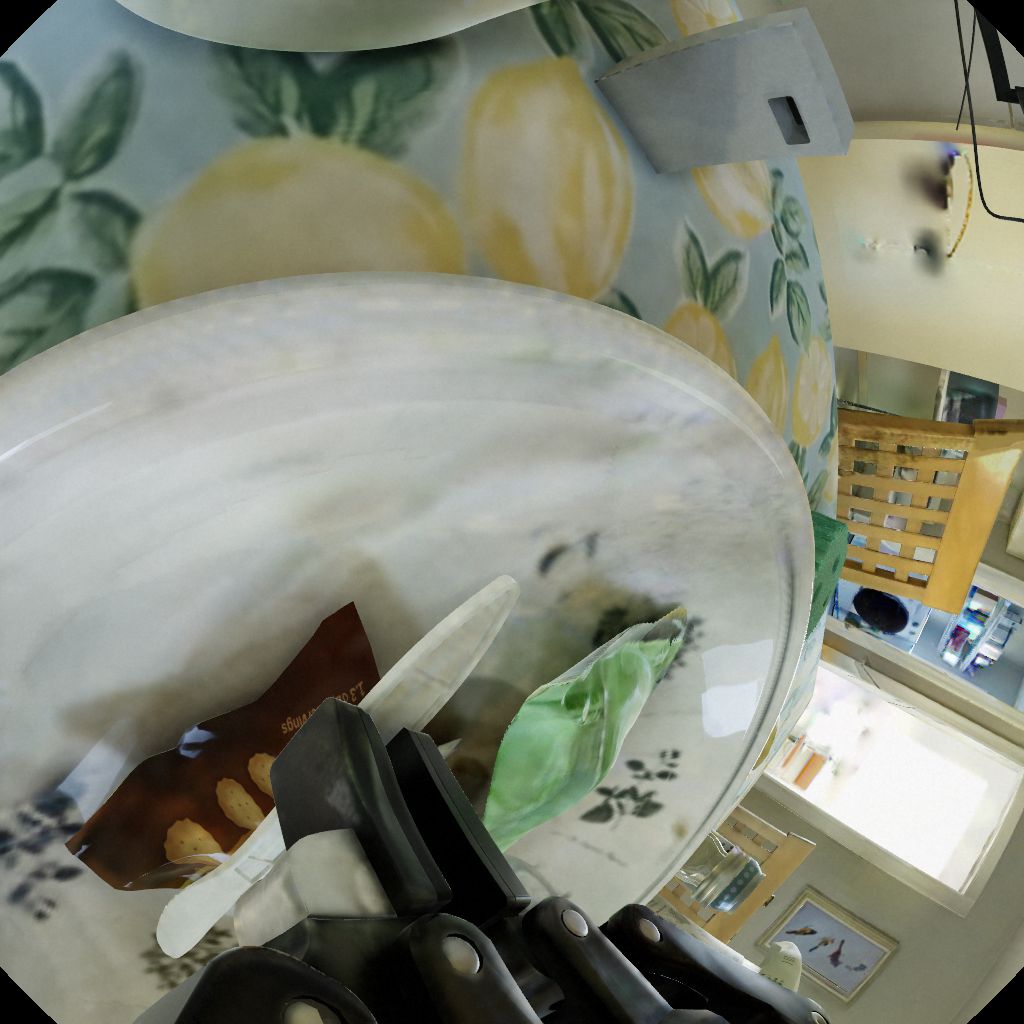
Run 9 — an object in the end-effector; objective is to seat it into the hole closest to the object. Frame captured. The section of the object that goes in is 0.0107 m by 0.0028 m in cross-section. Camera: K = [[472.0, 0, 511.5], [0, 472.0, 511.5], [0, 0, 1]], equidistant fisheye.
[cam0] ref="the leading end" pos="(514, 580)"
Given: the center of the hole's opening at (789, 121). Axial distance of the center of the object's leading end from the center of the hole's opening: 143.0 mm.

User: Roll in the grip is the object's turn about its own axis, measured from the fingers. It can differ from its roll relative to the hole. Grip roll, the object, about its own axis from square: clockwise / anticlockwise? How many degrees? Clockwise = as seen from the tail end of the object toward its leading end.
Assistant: 1° anticlockwise
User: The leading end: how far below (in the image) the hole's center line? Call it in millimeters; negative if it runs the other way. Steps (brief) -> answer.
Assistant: Leading end at (514, 580), hole at (789, 121)
Gap along the axis ≈ 143.0 mm
Pushed straight in, it lands at (790, 120)
Its miss has a component of 0.8 px toward the top of the picture
Scale that way ≈ 2.64 px/mm
Offset = 0.8 / 2.64 = 0.3 mm
So: -0.3
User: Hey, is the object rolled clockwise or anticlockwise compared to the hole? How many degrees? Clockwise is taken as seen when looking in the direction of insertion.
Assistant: 5° anticlockwise
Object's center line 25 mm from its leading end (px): (413, 692)
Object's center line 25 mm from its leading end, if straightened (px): (431, 706)
